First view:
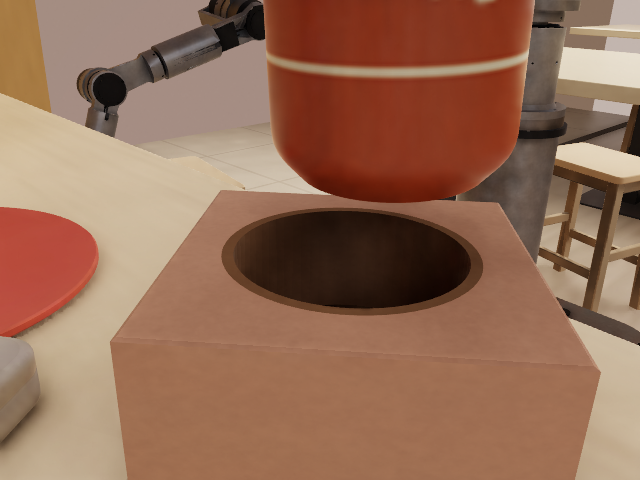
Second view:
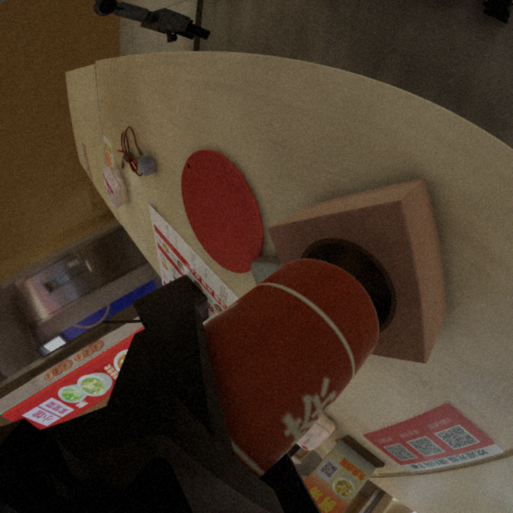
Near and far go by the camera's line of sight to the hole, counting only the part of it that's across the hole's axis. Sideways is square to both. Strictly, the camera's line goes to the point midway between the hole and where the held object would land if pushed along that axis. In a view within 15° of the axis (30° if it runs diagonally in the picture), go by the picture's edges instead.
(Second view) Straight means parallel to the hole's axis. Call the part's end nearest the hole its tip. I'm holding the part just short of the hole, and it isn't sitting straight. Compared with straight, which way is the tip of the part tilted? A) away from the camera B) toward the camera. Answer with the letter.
B
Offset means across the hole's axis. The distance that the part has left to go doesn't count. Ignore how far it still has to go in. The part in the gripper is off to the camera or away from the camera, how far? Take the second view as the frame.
To the camera, 12.2 mm.
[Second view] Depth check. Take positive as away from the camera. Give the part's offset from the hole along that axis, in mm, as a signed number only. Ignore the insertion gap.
-12.2
